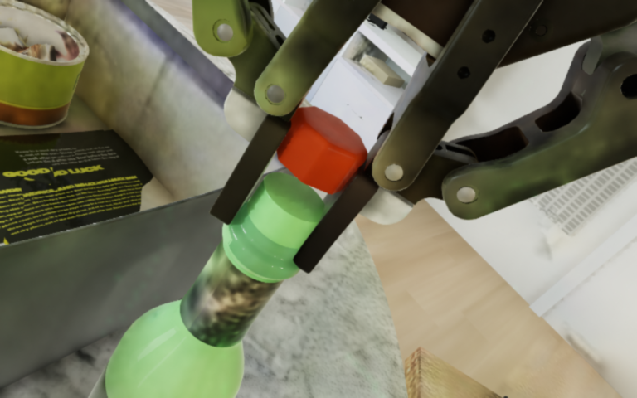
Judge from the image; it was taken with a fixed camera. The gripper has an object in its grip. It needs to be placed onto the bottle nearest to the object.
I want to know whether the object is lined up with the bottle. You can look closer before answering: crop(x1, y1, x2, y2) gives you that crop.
crop(230, 120, 380, 270)
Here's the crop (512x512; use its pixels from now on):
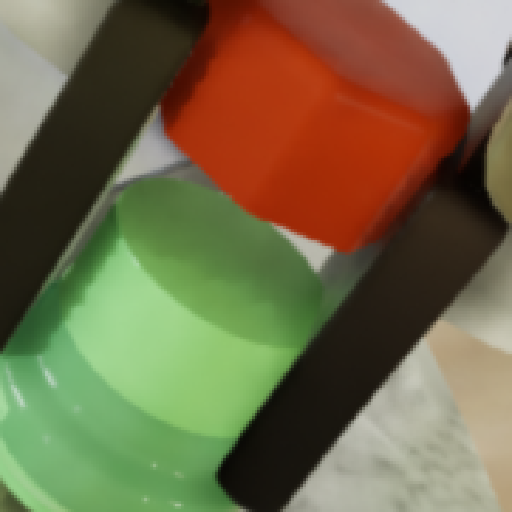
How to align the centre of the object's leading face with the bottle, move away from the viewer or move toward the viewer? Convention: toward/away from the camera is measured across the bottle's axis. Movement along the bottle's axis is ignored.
Toward
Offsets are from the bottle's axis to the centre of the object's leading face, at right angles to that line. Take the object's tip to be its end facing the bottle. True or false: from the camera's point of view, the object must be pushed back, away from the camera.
False
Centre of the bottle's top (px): (226, 259)
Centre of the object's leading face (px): (274, 155)
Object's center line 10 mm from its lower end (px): (336, 64)
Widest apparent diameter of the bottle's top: 250 px
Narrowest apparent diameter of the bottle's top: 120 px
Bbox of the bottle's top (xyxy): [116, 176, 331, 349]
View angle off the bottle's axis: 61 degrees
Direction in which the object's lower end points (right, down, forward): [-0.52, 0.72, 0.46]
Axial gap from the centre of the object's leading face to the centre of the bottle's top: 10.1 mm
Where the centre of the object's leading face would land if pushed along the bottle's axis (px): (217, 240)
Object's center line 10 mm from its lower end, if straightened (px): (336, 64)
